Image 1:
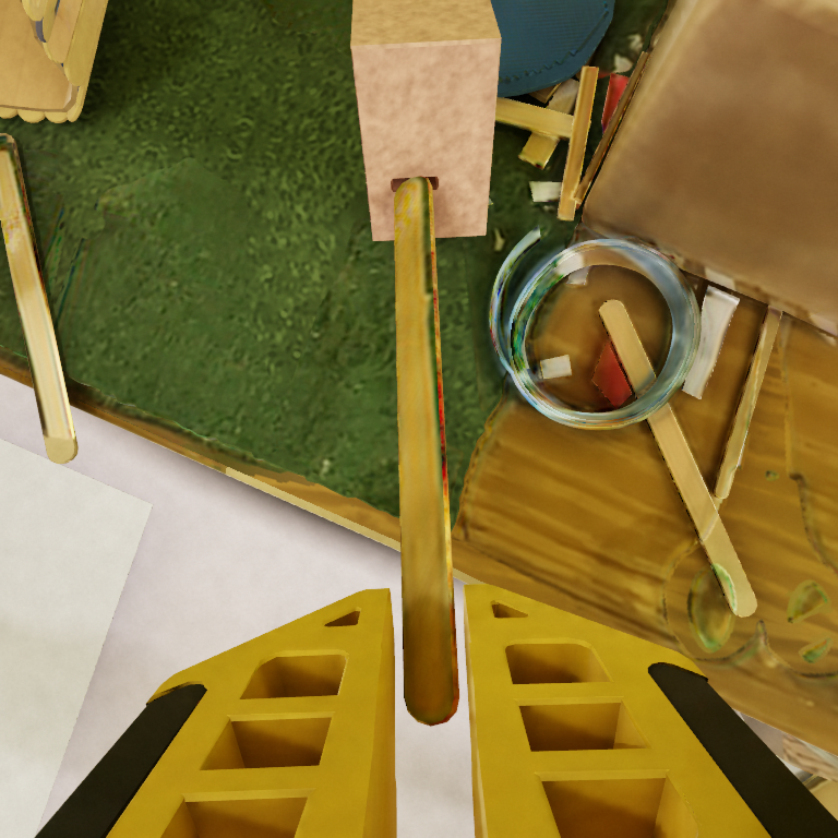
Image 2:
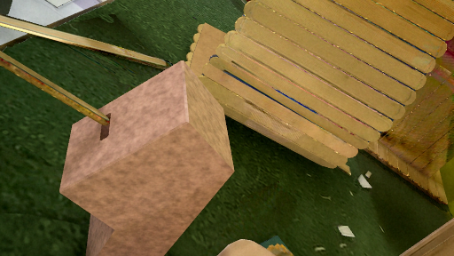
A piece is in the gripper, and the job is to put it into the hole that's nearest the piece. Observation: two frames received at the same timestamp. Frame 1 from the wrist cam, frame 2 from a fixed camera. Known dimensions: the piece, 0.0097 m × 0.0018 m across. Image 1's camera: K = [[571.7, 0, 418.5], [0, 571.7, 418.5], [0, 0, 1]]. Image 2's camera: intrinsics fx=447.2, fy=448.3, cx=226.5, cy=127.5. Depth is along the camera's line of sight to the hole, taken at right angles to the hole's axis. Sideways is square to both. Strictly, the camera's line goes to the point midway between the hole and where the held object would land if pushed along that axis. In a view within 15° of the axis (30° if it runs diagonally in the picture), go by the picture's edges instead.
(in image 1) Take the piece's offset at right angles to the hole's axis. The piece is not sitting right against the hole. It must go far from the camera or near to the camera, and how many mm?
Far from the camera, by 1.5 mm.
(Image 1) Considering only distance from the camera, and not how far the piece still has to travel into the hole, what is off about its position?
It is too close to the camera
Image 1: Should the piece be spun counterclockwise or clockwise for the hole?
Clockwise
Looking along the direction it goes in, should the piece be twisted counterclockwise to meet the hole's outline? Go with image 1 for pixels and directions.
No.
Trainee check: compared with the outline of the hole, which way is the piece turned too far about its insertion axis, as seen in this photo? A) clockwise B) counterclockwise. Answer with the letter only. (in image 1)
B
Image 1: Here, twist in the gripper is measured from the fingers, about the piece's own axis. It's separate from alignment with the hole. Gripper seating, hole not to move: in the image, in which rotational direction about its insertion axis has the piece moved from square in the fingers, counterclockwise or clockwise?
Counterclockwise
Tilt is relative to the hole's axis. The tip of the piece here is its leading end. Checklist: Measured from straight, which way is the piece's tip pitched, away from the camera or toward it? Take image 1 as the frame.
The tip is pitched 13.1° toward the camera.
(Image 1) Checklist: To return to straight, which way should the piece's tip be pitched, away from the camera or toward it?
The tip should be pitched 13.1° away from the camera.
